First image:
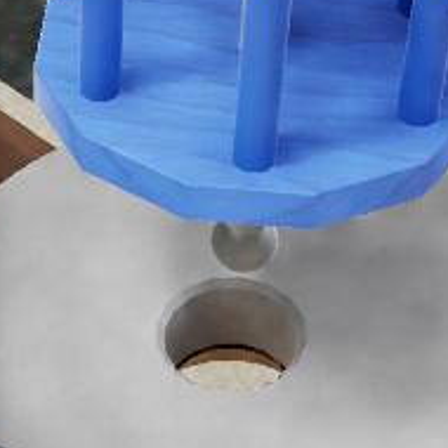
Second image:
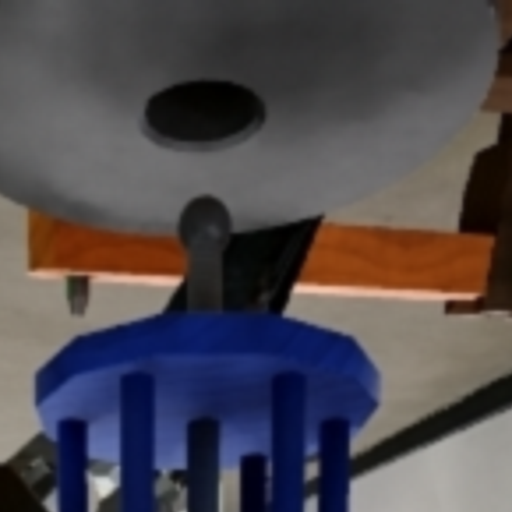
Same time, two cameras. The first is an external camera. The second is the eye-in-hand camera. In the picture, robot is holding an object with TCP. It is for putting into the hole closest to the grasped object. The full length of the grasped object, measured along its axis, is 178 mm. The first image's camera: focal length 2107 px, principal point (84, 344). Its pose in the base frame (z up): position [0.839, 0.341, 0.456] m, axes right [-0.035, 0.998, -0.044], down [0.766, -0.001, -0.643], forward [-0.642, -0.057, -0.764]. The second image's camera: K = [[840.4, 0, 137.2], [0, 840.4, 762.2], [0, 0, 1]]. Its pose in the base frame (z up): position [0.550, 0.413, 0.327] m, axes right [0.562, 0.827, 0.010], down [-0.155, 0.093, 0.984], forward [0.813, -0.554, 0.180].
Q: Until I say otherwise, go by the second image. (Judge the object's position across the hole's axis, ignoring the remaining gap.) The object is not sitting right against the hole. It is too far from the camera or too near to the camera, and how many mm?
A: Too near to the camera, by 1.6 mm.
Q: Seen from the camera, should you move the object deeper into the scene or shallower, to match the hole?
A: Deeper
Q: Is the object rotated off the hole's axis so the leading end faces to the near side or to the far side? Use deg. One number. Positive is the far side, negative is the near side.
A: 7
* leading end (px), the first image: (241, 264)
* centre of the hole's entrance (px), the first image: (231, 333)
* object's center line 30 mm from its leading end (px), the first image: (260, 62)
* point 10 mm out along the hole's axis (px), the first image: (231, 280)
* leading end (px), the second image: (204, 199)
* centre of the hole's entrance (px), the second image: (201, 118)
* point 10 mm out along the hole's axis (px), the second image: (201, 194)
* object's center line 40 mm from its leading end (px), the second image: (203, 478)
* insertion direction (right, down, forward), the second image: [-0.01, -0.98, -0.18]
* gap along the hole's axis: 11.4 mm
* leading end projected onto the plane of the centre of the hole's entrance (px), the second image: (205, 112)
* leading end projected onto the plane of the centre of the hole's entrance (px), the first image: (240, 326)
